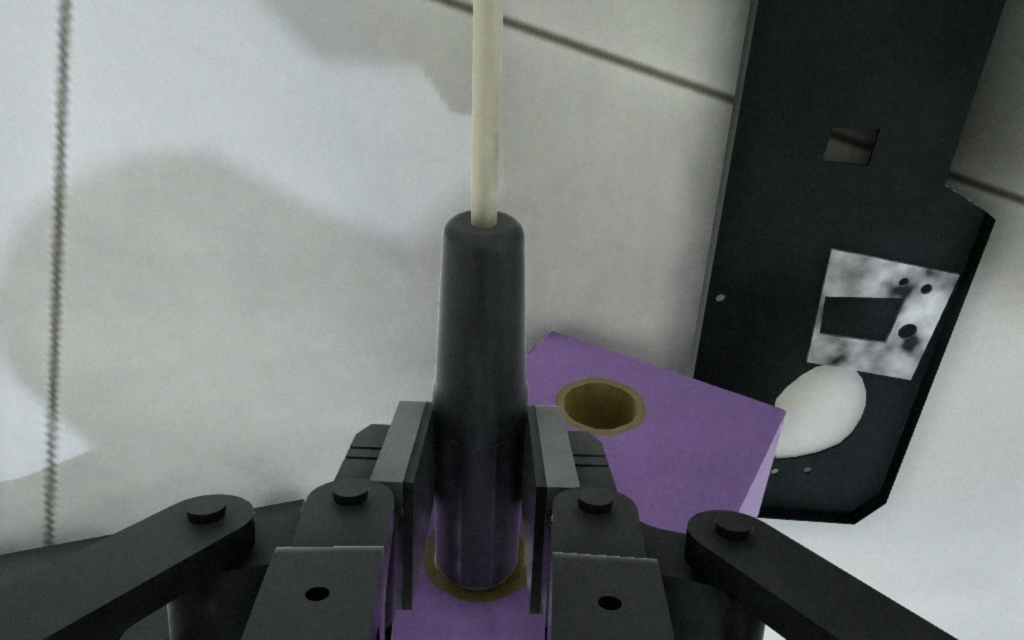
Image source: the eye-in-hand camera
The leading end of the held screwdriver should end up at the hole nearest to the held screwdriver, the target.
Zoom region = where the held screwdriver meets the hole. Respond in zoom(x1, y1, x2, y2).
zoom(230, 260, 610, 640)
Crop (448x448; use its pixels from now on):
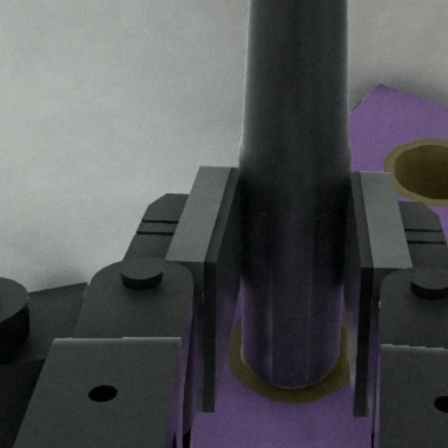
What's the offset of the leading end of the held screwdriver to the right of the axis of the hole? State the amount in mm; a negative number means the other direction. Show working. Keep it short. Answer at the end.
Leading end at [291, 357], hole at [295, 347]
Gap along the axis ≈ 0.8 mm
Pushed straight in, it lands at [291, 360]
Its miss has a component of 4.0 px to the left
Scale that way ≈ 5.36 px/mm
Offset = 4.0 / 5.36 = 0.7 mm
Final answer: -0.7
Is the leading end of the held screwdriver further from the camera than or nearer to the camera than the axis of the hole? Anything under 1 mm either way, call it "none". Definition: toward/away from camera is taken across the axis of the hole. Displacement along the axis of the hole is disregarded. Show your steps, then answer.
Leading end at [291, 357], hole at [295, 347]
Gap along the axis ≈ 0.8 mm
Pushed straight in, it lands at [291, 360]
Its miss has a component of 13.5 px nearer to the camera
Scale that way ≈ 4.23 px/mm
Offset = 13.5 / 4.23 = 3.2 mm
Final answer: nearer
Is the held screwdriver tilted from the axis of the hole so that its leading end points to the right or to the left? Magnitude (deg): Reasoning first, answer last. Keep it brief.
Leading end at [291, 357]
50 mm back along its center line: [295, 141]
If it were straight, that would be at [293, 140]
The difference has a component of 2.0 px to the right
At about 6.41 px/mm, that's 2.0 / 6.41 = 0.3 mm
Its tail end leans asin(0.3 / 50) = 0° that way
Final answer: 0°
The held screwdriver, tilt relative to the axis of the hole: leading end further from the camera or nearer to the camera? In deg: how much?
0°
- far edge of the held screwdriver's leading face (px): [291, 323]
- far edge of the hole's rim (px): [295, 305]
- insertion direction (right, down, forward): [-0.03, 0.84, 0.54]
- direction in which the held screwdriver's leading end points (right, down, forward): [-0.04, 0.84, 0.54]
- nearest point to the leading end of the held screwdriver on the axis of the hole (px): [295, 344]
